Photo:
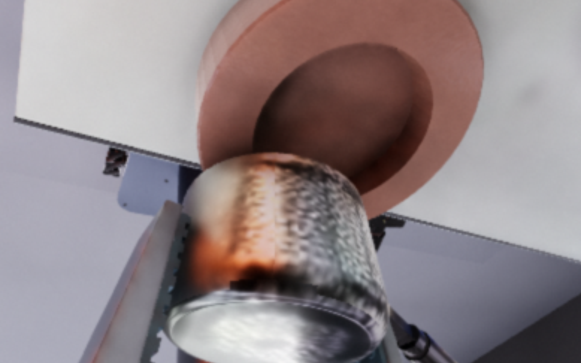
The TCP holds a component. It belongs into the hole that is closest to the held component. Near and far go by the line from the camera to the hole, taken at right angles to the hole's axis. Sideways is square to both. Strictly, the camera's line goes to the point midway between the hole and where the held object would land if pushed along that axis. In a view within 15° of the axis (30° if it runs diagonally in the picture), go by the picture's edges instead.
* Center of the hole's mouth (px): x=343, y=137
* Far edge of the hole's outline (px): x=363, y=194
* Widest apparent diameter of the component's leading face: 179 px
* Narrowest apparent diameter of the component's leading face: 112 px
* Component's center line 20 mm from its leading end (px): x=270, y=269
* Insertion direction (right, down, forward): [-0.17, -0.57, 0.80]
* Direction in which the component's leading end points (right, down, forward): [0.06, -0.66, 0.75]
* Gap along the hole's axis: 9.0 mm
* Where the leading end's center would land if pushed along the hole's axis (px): x=266, y=200
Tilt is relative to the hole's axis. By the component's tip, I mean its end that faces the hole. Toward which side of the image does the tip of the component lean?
Right
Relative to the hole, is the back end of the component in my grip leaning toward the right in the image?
No
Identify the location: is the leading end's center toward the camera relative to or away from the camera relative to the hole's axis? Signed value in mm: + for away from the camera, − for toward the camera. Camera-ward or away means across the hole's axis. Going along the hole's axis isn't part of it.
+12.5
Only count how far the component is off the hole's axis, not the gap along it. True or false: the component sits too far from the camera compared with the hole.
True
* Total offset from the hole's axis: 37.4 mm
